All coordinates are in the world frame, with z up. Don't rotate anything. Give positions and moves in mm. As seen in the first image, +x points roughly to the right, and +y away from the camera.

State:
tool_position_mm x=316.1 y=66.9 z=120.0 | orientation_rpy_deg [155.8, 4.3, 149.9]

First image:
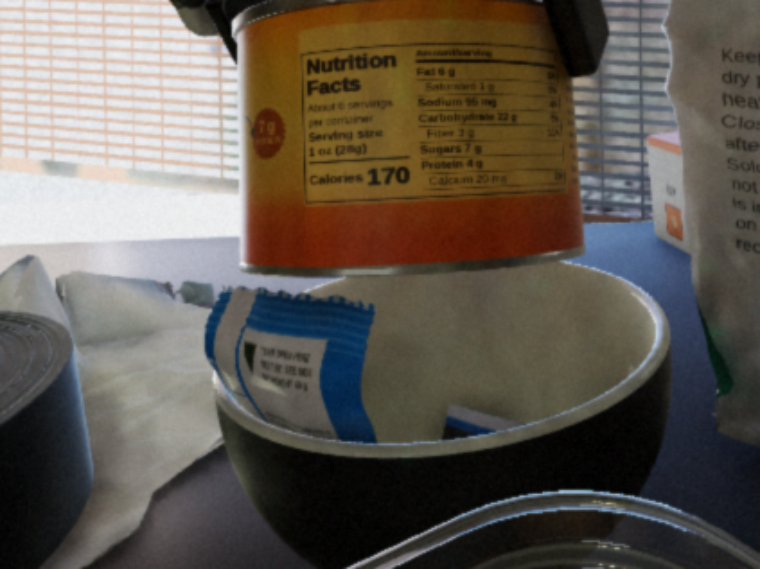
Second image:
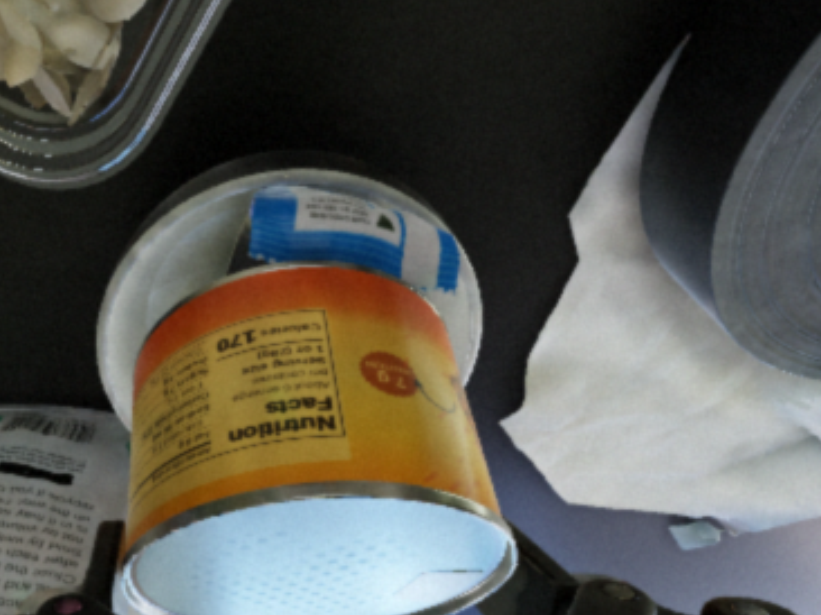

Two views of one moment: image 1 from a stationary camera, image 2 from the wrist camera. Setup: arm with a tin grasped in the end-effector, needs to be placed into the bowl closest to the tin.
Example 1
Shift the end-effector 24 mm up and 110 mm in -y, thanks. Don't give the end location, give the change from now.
x=0.0 y=-110.0 z=24.0
